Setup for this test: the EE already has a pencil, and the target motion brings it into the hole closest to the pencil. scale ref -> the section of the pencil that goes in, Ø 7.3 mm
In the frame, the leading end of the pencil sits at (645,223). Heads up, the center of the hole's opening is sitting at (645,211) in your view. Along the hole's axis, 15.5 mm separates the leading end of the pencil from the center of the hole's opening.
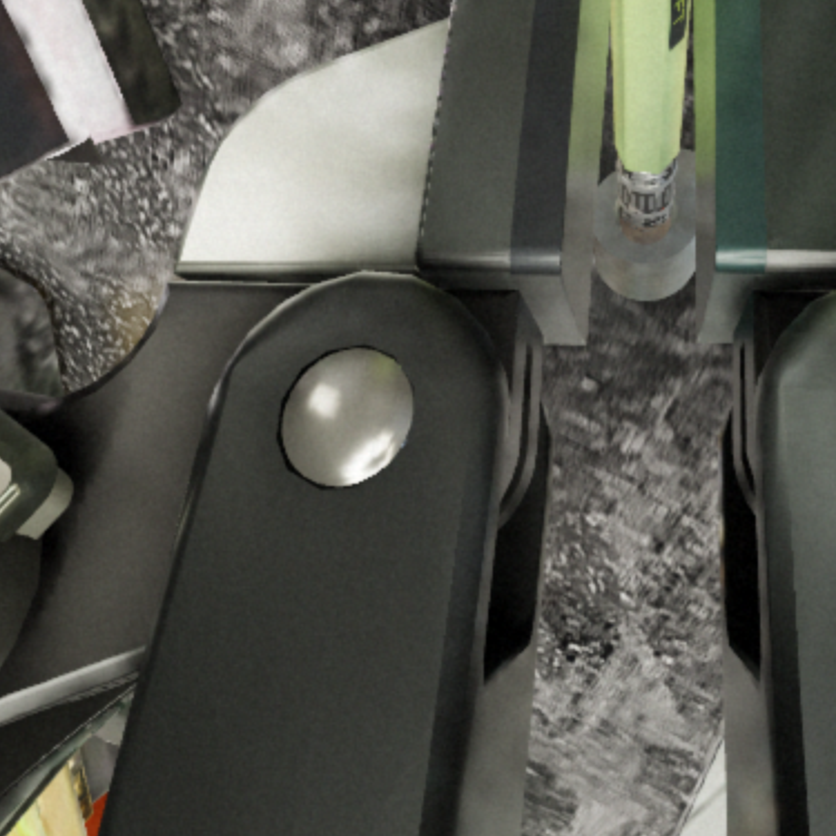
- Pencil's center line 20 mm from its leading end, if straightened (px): (643,147)
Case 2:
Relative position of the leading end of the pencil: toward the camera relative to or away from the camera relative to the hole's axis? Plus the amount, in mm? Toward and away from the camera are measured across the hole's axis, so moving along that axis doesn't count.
Toward, 9.5 mm
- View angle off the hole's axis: 26°
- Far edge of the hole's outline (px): (644,183)
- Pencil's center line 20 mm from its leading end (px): (647,144)
